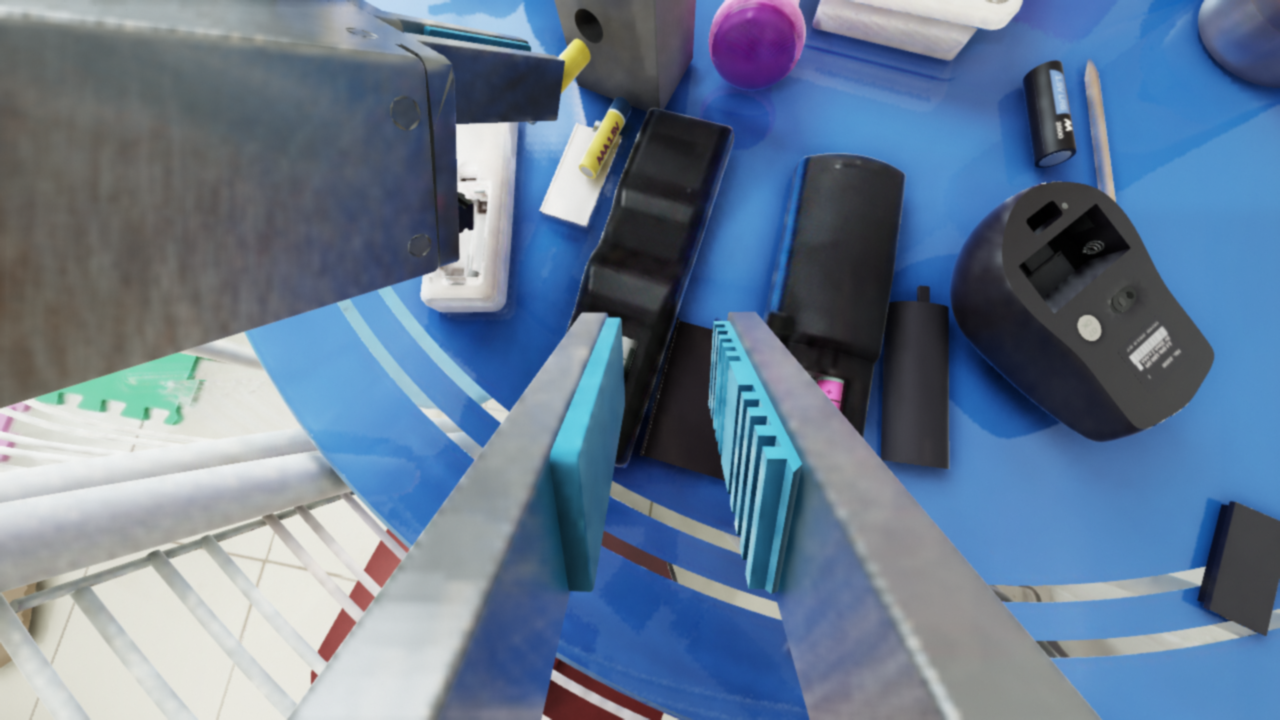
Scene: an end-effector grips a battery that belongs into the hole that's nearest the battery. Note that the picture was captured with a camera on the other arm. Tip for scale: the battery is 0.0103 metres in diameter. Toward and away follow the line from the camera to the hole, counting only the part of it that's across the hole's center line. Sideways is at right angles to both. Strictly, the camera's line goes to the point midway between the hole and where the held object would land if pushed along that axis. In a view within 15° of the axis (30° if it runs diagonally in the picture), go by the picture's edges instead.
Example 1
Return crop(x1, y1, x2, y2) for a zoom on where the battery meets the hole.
crop(540, 0, 650, 110)
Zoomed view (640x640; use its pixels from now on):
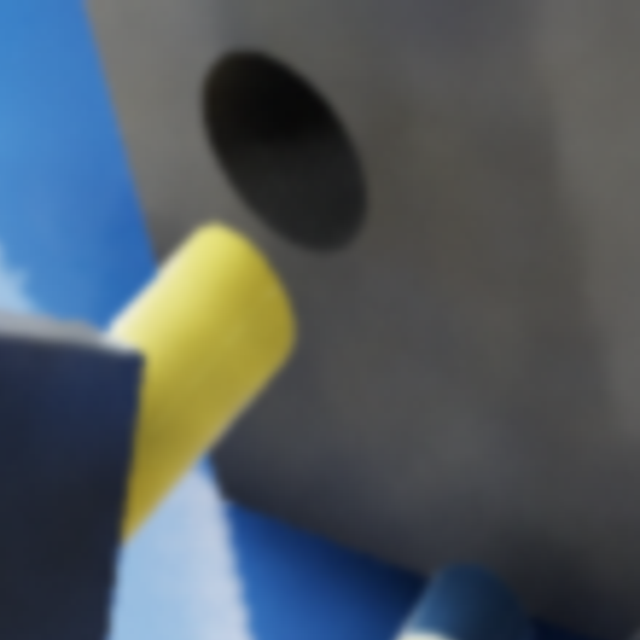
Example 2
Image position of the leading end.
[245, 292]
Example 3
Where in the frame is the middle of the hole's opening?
[284, 155]
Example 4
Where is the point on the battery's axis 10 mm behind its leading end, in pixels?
[171, 377]
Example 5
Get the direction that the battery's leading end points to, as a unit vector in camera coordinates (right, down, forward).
[0.57, -0.81, 0.16]
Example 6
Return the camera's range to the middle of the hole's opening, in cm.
23.6 cm
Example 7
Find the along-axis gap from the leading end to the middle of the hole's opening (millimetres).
8.9 mm
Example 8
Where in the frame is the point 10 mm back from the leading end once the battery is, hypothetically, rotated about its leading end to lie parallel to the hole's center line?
[186, 388]
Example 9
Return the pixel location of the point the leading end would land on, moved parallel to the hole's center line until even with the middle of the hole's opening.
[297, 208]
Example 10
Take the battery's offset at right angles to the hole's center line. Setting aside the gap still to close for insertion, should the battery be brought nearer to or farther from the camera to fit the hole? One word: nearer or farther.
nearer
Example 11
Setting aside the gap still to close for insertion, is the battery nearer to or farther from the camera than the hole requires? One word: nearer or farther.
farther
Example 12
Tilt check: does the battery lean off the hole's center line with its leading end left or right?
Right
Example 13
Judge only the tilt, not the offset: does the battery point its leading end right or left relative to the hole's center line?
Right
